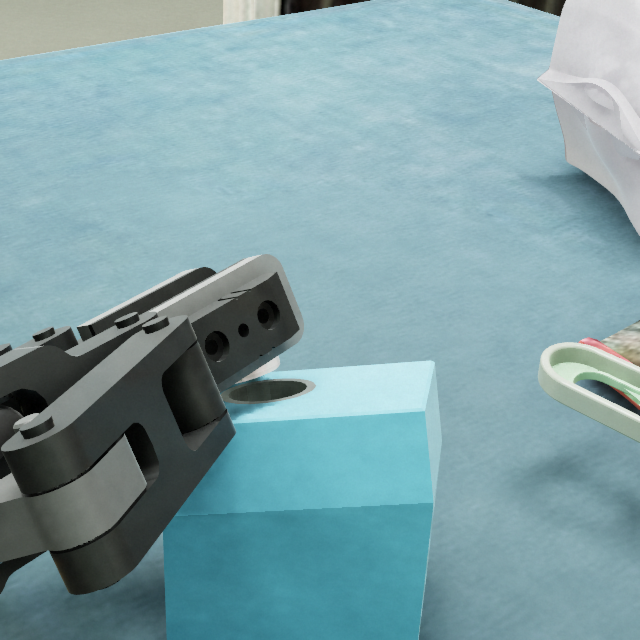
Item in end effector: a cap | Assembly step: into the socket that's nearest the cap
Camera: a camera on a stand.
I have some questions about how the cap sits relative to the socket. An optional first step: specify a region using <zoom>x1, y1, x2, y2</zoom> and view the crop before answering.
<zoom>120, 300, 330, 510</zoom>
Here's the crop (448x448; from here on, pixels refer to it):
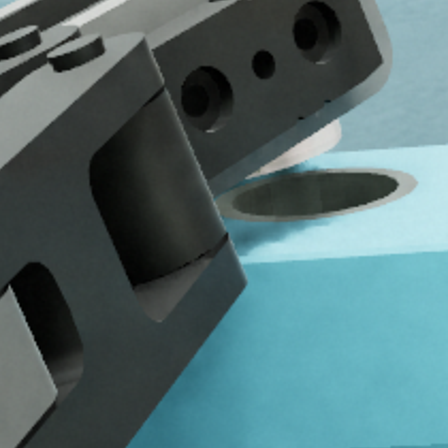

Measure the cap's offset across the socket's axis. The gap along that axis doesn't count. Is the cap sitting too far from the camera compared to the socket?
Yes

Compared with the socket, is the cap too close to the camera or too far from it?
Too far

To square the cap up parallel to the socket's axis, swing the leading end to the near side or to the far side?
far side

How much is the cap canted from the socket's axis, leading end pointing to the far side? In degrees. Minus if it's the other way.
-3

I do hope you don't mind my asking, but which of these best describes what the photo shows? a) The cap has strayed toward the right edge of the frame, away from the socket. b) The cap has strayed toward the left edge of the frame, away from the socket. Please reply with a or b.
b

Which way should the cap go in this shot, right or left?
It should go right.

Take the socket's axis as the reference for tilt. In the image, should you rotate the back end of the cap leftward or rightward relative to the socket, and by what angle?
Rightward, 9°

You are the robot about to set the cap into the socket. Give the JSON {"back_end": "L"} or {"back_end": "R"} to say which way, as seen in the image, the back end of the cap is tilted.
{"back_end": "L"}

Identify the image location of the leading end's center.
[267, 161]

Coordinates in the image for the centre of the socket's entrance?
[315, 193]

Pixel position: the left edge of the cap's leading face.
[191, 183]

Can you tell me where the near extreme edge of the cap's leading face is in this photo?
[268, 175]

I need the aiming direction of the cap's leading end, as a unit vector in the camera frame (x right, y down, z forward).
[0.26, 0.96, 0.13]

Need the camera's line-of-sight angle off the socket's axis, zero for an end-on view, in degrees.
76 degrees

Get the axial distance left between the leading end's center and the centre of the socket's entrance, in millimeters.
2.8 mm

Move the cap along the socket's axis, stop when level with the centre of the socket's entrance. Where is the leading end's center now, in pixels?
[270, 186]

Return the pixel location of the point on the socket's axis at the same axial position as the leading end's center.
[312, 168]
